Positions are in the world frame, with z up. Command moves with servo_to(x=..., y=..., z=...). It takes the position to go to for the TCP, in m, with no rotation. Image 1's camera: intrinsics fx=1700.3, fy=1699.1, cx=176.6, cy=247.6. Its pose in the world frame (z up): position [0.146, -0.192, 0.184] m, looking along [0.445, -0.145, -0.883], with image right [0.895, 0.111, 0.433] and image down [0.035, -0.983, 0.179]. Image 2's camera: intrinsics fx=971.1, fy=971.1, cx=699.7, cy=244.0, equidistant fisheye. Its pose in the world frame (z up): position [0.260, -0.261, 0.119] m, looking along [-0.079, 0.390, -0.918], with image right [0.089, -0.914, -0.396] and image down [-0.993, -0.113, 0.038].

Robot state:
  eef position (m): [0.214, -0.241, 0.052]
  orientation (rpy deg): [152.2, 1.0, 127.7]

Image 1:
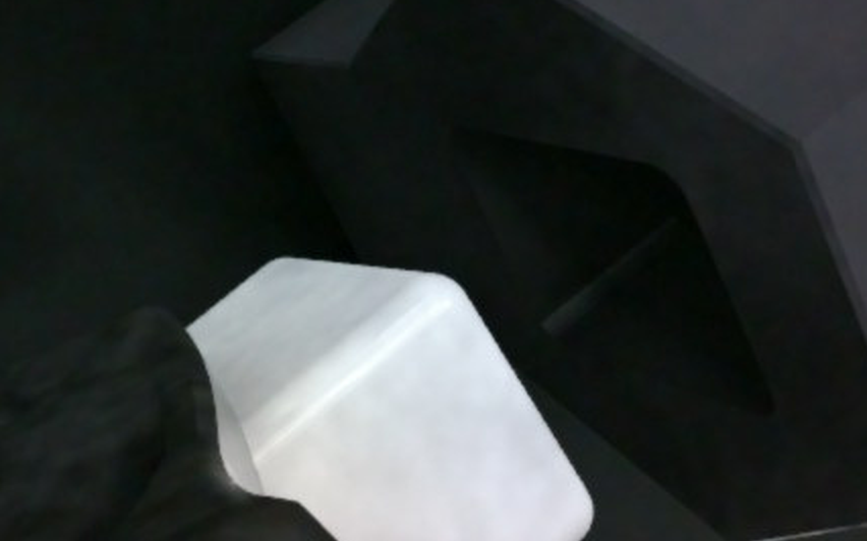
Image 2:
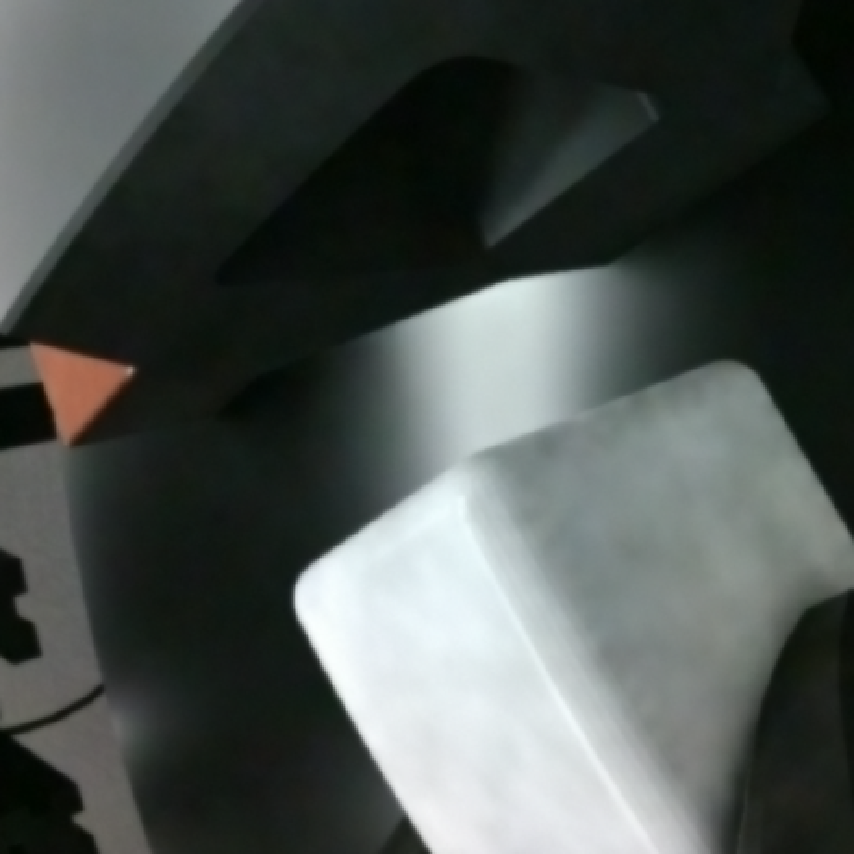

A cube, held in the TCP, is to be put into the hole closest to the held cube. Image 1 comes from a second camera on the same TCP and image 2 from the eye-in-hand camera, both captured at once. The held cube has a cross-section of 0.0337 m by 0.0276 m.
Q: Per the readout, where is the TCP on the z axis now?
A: 0.052 m
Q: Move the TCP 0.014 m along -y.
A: servo_to(x=0.214, y=-0.255, z=0.052)
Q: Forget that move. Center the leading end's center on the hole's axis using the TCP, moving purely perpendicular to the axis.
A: servo_to(x=0.217, y=-0.245, z=0.048)
